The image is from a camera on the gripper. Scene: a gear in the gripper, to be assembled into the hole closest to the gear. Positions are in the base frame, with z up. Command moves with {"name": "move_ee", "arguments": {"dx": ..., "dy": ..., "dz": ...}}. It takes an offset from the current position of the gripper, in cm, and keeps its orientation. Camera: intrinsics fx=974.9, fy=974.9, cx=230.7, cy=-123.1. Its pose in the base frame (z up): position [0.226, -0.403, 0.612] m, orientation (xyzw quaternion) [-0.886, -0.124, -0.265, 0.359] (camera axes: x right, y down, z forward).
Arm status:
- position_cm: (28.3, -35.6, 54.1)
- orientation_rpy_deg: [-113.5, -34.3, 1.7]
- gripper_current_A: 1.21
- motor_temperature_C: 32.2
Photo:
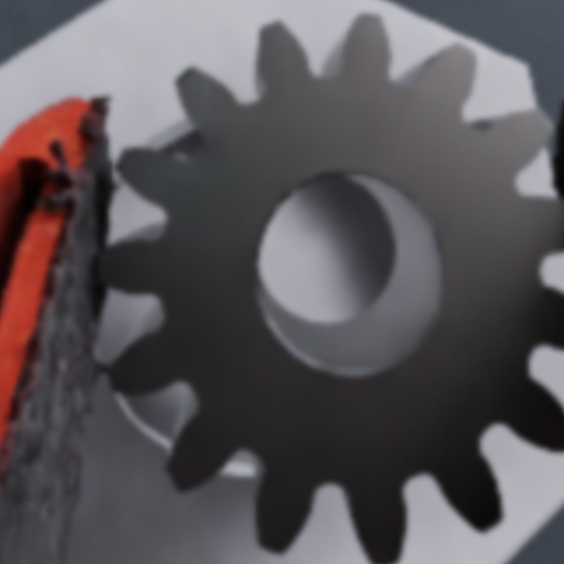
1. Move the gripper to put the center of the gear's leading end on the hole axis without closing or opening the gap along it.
{"name": "move_ee", "arguments": {"dx": -0.3, "dy": -0.2, "dz": -0.2}}
